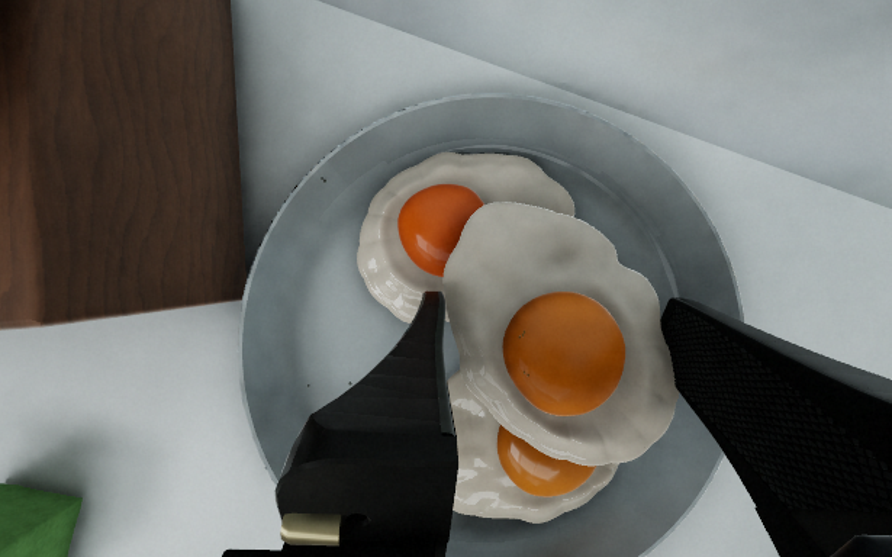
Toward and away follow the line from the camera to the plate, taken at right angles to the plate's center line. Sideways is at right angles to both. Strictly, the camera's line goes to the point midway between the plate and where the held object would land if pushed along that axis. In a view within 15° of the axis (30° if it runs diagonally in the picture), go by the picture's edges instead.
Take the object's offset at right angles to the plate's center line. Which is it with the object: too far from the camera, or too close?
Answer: Too far from the camera, 14 mm.
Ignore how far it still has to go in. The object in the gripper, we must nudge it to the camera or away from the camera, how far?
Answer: To the camera, 14 mm.
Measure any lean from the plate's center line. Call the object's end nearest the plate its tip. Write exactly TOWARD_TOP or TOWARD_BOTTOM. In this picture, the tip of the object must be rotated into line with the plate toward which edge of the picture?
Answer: TOWARD_TOP
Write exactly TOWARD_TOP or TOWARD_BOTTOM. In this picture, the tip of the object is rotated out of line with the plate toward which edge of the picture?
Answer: TOWARD_BOTTOM
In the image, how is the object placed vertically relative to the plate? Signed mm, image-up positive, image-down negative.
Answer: +15 mm
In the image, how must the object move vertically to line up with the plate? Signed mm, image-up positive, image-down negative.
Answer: -15 mm
